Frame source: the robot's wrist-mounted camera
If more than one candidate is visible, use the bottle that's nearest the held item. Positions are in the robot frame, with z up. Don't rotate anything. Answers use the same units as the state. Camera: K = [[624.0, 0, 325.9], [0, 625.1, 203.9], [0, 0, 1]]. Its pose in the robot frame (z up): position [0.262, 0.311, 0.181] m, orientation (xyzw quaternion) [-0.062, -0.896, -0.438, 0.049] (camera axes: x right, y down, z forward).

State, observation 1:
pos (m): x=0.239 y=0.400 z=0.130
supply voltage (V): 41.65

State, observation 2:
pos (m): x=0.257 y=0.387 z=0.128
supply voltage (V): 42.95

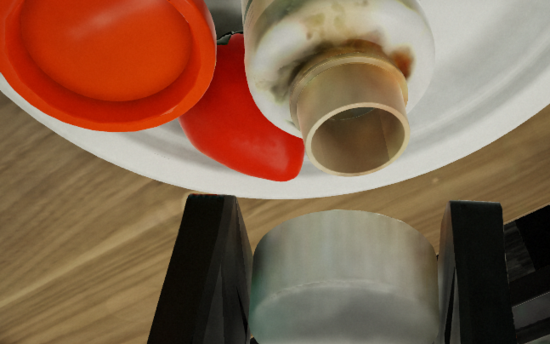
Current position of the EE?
x=0.257 y=0.387 z=0.128
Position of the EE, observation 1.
x=0.239 y=0.400 z=0.130
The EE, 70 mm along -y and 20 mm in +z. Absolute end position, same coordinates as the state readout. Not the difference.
x=0.257 y=0.317 z=0.148
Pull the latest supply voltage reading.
42.95 V
